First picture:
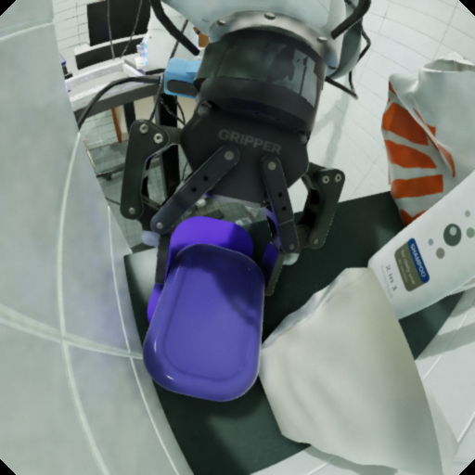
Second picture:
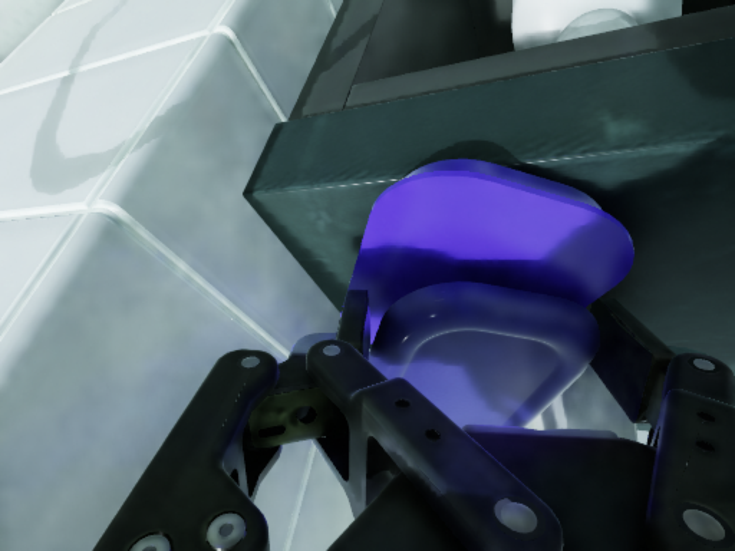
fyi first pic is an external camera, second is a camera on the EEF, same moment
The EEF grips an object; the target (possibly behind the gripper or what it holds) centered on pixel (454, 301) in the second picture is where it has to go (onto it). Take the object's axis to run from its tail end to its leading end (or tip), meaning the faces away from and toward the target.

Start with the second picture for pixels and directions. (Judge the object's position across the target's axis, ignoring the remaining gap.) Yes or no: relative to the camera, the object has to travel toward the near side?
Yes
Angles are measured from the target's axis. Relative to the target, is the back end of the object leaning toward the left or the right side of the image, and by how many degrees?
Toward the right side, 10 degrees
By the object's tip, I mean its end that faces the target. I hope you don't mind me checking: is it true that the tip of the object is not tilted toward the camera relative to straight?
Yes
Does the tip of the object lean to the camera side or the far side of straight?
It leans to the far side, by 12°.
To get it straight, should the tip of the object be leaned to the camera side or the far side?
Lean it 12° to the camera side.
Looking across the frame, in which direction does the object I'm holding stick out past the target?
To the right.
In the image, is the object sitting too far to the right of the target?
Yes
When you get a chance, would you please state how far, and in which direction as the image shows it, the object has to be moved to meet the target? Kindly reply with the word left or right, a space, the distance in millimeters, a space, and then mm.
left 3.5 mm
